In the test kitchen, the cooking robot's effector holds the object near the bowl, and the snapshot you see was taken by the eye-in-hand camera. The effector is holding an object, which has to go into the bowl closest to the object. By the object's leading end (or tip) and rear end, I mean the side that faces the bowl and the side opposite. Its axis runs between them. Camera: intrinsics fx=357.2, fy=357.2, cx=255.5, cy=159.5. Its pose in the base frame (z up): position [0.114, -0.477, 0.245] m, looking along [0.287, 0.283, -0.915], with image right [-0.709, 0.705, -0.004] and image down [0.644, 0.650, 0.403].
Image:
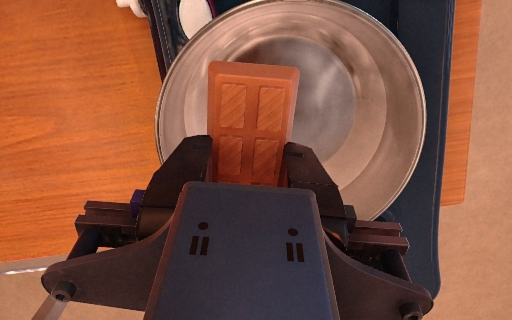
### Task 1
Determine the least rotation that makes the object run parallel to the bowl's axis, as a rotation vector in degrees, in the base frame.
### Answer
[3, -4, 0]
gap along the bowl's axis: 5.5 mm

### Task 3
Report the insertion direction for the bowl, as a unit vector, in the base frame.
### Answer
[0.00, 0.00, -1.00]
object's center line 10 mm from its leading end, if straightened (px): (247, 152)
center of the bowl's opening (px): (289, 140)

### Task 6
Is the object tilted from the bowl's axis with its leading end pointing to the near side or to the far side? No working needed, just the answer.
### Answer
near side

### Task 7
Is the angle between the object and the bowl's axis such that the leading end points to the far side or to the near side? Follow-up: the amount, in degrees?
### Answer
near side, 5 degrees

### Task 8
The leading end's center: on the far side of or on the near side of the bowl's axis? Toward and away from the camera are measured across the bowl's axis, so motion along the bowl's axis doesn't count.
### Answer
near side

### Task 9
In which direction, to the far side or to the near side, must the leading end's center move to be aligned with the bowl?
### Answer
far side

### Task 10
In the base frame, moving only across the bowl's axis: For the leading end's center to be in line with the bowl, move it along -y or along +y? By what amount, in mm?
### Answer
+y, 13.1 mm
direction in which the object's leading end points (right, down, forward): [0.01, -0.48, 0.88]
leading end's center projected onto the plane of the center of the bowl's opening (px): (248, 139)
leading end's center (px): (248, 143)

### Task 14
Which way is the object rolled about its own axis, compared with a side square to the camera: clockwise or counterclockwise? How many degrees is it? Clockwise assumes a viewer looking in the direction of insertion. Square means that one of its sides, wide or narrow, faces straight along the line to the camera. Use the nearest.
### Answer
clockwise, 1 degree

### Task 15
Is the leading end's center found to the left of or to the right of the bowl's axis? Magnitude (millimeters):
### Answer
left, 17.8 mm

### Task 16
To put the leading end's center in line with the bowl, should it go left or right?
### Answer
right
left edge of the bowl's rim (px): (162, 151)

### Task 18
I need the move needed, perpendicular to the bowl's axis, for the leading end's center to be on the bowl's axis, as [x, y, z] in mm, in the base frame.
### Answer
[-12.2, 13.1, 0.0]
